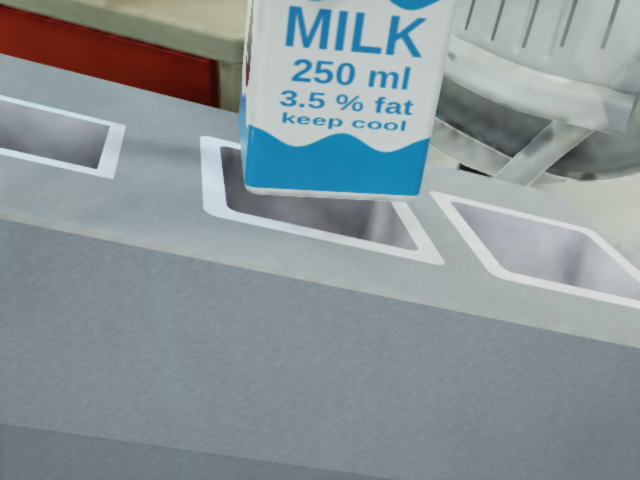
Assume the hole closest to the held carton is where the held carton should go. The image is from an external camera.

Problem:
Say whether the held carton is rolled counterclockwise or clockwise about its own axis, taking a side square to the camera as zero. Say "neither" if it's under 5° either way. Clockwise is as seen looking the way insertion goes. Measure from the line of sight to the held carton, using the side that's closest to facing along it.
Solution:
counterclockwise
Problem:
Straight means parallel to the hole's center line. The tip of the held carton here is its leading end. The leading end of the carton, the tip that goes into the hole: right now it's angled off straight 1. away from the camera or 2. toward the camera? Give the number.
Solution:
1
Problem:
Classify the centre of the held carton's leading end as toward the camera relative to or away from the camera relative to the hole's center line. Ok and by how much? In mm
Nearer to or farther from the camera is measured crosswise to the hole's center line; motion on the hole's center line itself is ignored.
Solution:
away, 0.1 mm
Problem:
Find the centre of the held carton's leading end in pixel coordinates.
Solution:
(321, 166)
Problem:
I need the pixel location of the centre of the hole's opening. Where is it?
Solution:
(313, 194)
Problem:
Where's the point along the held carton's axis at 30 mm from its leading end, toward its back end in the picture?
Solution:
(338, 42)
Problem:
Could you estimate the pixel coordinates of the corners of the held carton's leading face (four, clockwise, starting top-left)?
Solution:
(238, 131), (384, 141), (417, 206), (245, 197)
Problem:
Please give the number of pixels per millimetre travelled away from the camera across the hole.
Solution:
1.3
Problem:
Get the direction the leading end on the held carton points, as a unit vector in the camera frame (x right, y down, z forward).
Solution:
[-0.12, 0.87, 0.47]
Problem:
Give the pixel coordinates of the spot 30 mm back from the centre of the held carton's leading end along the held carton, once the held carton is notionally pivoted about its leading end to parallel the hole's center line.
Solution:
(360, 44)
